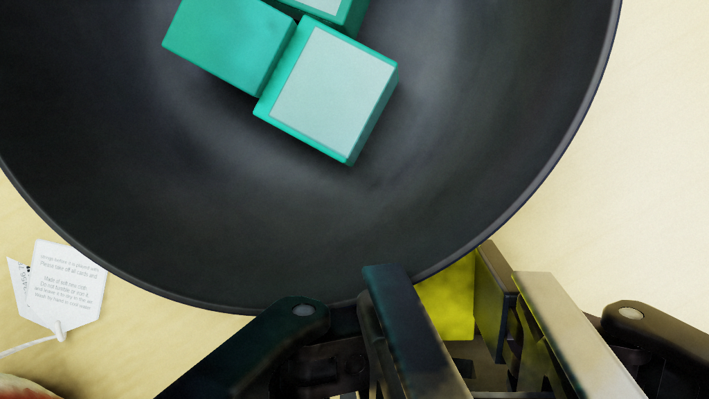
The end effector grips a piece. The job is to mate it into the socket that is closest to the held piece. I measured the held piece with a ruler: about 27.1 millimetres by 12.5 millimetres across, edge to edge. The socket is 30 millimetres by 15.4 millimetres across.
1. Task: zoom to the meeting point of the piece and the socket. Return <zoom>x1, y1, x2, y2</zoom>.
<zoom>320, 209, 510, 399</zoom>
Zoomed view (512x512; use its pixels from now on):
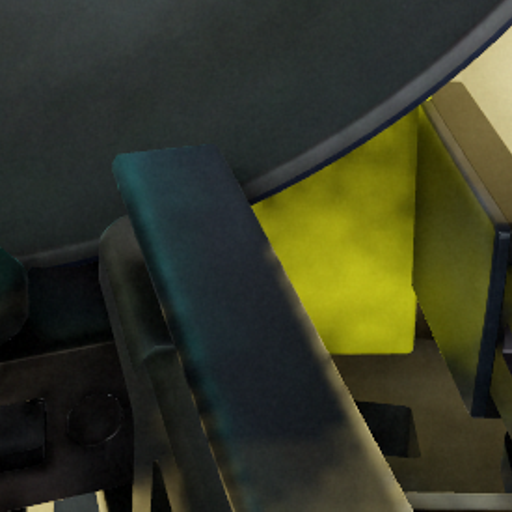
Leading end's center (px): (288, 337)
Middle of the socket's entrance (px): (284, 417)
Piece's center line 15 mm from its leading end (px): (296, 214)
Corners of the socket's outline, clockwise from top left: (162, 380), (411, 406), (421, 459), (148, 429)
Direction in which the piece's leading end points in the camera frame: [-0.05, 0.99, 0.10]
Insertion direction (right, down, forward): [-0.05, 1.00, 0.08]

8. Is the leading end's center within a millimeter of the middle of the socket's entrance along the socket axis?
No
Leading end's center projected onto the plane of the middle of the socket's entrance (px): (284, 398)
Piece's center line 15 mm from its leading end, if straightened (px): (295, 213)

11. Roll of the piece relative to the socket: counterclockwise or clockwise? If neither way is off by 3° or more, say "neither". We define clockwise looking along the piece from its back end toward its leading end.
Counterclockwise

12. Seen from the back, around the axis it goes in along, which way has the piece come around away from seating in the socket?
Counterclockwise

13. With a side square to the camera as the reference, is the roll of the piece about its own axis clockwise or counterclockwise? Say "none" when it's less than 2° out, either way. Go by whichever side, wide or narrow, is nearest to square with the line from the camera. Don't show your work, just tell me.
Counterclockwise

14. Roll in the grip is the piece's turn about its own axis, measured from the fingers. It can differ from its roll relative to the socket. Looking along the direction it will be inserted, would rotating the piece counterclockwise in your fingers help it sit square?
No

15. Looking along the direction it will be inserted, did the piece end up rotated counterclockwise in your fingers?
Yes

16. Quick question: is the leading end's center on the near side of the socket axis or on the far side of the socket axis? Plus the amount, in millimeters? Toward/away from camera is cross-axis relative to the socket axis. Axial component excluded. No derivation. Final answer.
Far side, 6.0 mm

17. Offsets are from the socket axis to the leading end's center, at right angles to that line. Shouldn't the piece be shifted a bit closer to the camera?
Yes
